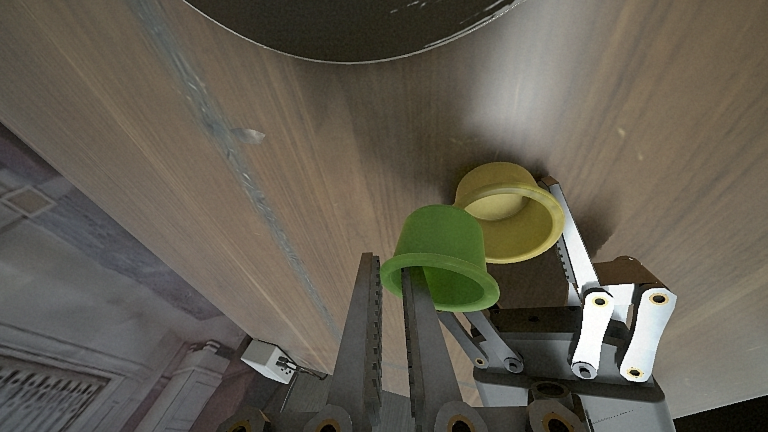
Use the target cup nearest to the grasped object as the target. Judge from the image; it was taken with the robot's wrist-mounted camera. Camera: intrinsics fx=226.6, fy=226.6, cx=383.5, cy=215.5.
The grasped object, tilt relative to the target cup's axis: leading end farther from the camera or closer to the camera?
Closer
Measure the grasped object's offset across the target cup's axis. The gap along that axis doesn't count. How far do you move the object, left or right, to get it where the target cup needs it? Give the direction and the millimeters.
28.5 mm right
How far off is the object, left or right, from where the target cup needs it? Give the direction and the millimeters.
28.5 mm left
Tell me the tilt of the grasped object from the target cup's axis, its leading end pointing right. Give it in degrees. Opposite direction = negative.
3
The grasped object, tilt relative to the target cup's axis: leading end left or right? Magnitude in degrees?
3 degrees right
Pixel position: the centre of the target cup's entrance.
(500, 230)
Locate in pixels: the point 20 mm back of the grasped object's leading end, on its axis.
(437, 261)
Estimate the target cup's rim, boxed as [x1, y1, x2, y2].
[454, 195, 553, 259]
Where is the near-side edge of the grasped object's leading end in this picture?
(436, 203)
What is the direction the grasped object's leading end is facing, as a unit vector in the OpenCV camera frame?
[0.24, -0.76, 0.60]
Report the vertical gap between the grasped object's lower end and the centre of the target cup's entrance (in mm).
4.6
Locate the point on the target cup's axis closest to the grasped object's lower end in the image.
(501, 237)
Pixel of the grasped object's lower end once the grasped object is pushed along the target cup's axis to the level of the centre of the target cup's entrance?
(442, 221)
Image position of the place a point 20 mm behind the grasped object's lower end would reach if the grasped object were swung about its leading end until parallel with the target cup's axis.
(438, 257)
